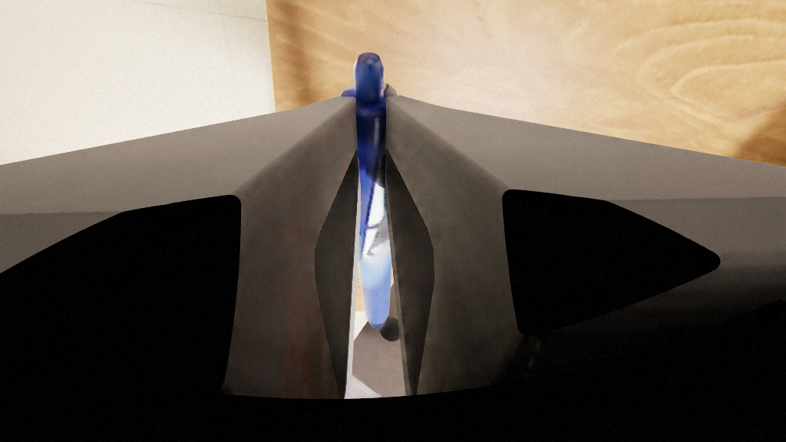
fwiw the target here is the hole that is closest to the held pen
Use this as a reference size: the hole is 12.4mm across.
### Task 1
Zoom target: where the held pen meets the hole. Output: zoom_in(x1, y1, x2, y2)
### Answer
zoom_in(310, 280, 410, 380)
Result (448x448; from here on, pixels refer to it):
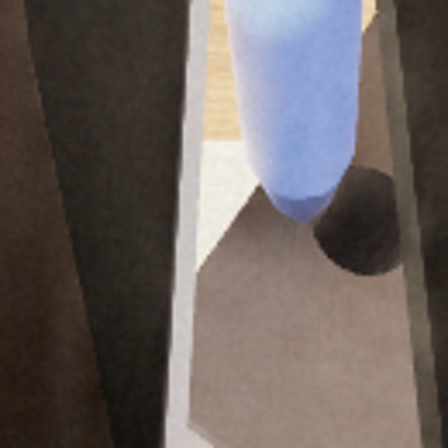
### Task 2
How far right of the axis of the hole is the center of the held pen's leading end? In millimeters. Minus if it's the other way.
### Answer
-7
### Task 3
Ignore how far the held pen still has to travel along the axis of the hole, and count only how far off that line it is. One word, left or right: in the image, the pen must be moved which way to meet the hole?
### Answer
right
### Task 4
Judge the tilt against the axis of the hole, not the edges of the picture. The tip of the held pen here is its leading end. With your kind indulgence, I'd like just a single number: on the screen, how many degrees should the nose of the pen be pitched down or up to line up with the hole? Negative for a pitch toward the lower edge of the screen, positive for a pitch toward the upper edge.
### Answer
-2°
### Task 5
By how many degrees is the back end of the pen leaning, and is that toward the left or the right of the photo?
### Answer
15°, toward the left.
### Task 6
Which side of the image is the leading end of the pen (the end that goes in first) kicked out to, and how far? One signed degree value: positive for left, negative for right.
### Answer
-15°
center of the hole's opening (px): (364, 220)
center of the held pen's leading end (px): (302, 212)
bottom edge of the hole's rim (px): (364, 275)
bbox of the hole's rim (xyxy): [310, 166, 417, 276]
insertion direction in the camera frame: [-0.28, 0.59, 0.76]
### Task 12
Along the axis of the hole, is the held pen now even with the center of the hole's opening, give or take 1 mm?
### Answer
yes
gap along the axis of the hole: 1 mm
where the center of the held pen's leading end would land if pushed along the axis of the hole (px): (300, 214)
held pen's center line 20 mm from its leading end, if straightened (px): (350, 139)
